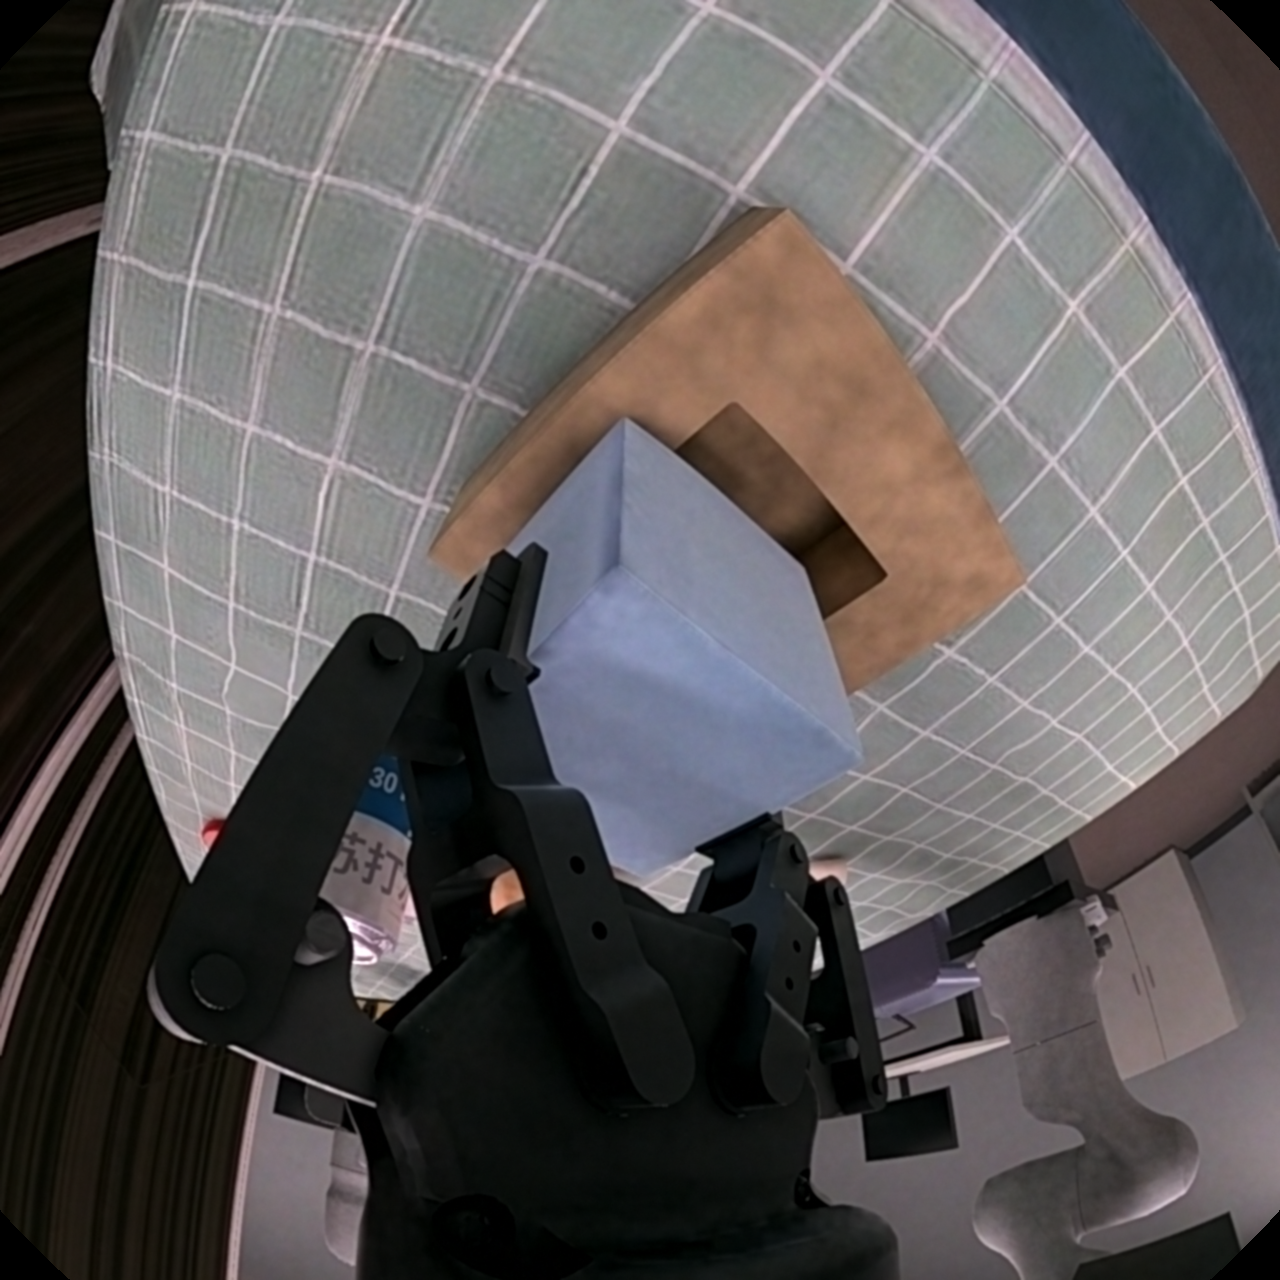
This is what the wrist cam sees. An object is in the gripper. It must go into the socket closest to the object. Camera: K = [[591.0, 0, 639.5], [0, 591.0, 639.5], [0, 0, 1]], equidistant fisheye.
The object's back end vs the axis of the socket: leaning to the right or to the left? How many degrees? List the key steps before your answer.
Leading end at [634, 577]
50 mm back along its center line: [635, 707]
If it were straight, that would be at [631, 710]
The difference has a component of 3.9 px to the right
At about 4.47 px/mm, that's 3.9 / 4.47 = 0.9 mm
Its back end leans asin(0.9 / 50) = 1° that way, so its leading end points to the left
Answer: 1° right

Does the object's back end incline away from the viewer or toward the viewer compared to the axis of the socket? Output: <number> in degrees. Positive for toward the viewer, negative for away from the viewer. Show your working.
Leading end at [634, 577]
50 mm back along its center line: [635, 707]
If it were straight, that would be at [631, 710]
The difference has a component of 2.3 px toward the viewer
At about 2.97 px/mm, that's 2.3 / 2.97 = 0.8 mm
Its back end leans asin(0.8 / 50) = 1° that way, so its leading end points away from the viewer
Answer: 1

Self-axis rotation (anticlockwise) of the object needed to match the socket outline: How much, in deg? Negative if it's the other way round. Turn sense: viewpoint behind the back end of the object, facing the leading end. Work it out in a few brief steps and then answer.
Across its leading end, its midline runs from [537, 507] to [716, 637]
Matched to the socket, that would run from [542, 503] to [711, 641]
So it's rolled about 3° anticlockwise
Answer: -3

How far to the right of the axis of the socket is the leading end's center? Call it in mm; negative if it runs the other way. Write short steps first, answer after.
Leading end at [634, 577], socket at [717, 574]
Gap along the axis ≈ 1.1 mm
Pushed straight in, it lands at [634, 575]
Its miss has a component of 83.3 px to the left
Scale that way ≈ 3.47 px/mm
Offset = 83.3 / 3.47 = 24.0 mm
Answer: -24.0
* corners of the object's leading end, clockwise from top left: [628, 410], [805, 568], [639, 696], [467, 589]
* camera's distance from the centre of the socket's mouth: 17.1 cm
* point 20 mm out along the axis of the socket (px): [725, 619]
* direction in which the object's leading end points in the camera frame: [-0.01, -0.66, 0.75]
